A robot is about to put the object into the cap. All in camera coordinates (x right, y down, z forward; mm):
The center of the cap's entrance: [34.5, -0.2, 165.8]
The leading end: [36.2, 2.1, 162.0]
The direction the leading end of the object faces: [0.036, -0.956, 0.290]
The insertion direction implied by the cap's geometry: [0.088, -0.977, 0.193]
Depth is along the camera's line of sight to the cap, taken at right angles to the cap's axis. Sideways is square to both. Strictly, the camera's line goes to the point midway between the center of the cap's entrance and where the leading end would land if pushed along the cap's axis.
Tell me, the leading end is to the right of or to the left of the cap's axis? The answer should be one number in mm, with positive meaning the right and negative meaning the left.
3
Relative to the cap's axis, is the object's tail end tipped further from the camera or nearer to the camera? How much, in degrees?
5° nearer
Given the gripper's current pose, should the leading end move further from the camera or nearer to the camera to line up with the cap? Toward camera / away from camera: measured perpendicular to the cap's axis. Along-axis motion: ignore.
further
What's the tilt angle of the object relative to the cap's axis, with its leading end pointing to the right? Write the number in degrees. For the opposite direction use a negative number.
-4
